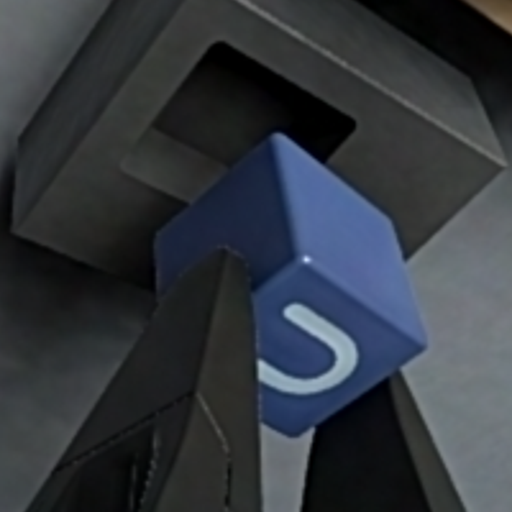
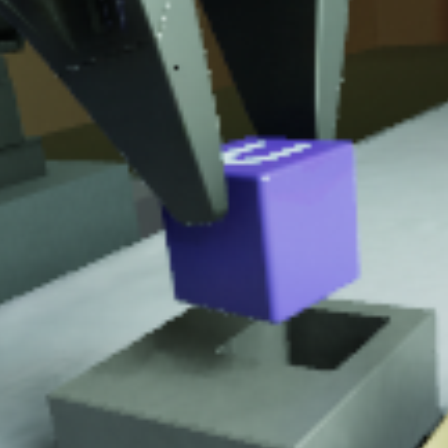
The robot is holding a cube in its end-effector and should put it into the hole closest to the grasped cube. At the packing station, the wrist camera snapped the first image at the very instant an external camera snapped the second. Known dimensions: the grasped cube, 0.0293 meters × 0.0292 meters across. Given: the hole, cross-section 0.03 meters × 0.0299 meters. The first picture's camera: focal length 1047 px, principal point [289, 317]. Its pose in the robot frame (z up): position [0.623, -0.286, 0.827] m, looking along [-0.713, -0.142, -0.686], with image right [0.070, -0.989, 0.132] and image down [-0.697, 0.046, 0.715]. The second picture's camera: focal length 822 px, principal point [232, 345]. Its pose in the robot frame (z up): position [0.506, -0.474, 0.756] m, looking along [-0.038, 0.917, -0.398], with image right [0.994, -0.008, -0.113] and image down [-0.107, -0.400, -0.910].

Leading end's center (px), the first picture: [273, 228]
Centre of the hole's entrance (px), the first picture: [238, 145]
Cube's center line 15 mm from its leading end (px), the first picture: [285, 291]
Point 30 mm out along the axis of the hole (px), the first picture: [258, 266]
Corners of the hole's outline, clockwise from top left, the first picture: [216, 37], [361, 123], [257, 236], [115, 168]
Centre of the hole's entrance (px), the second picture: [304, 334]
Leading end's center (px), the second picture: [267, 290]
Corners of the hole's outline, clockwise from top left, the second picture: [212, 352], [280, 304], [393, 318], [333, 372]
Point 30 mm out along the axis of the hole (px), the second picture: [293, 205]
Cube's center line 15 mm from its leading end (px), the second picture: [260, 223]
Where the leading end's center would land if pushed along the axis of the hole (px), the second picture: [273, 346]
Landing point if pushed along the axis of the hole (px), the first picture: [264, 178]

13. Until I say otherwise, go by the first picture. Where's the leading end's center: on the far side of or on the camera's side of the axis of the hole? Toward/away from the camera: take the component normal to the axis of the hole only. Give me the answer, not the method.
Far side

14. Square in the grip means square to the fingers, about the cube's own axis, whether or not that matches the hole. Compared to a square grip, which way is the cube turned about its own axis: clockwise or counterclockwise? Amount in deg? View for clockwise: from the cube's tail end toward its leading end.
1 degree clockwise

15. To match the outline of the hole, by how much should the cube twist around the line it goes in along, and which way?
Anticlockwise, 9°.

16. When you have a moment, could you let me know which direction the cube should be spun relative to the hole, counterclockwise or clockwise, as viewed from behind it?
Counterclockwise

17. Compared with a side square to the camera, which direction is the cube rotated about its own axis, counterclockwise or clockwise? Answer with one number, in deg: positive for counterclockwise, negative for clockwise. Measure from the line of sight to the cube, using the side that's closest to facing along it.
+35

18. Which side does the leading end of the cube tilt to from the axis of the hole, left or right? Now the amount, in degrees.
0 degrees
